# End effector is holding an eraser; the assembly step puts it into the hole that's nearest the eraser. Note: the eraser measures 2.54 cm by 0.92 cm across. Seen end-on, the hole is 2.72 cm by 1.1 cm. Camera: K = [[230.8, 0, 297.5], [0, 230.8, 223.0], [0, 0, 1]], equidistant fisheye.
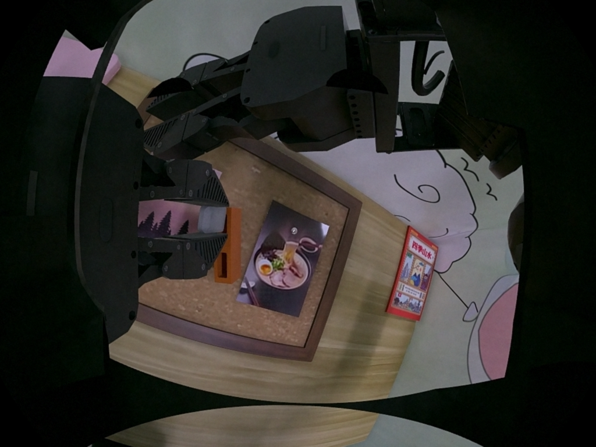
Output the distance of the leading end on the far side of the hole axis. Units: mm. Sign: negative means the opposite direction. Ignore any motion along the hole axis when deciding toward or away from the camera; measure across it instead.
0
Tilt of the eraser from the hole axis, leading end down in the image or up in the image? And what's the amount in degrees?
up, 0.7 degrees
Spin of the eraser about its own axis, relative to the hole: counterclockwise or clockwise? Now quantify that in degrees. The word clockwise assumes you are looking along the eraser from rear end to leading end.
clockwise, 7.8 degrees
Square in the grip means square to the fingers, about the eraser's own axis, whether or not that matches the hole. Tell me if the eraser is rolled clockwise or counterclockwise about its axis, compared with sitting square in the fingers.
clockwise
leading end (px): x=221, y=218
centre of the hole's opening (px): x=221, y=227
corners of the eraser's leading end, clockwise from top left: x=219, y=206, x=227, y=208, x=223, y=230, x=215, y=229
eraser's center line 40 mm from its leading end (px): x=204, y=219
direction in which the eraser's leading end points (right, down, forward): [0.06, -0.03, 1.00]
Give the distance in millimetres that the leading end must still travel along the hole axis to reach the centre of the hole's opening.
Unclear at this size: probably 0 to 13 mm. A closer look would help.
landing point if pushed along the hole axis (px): x=221, y=218
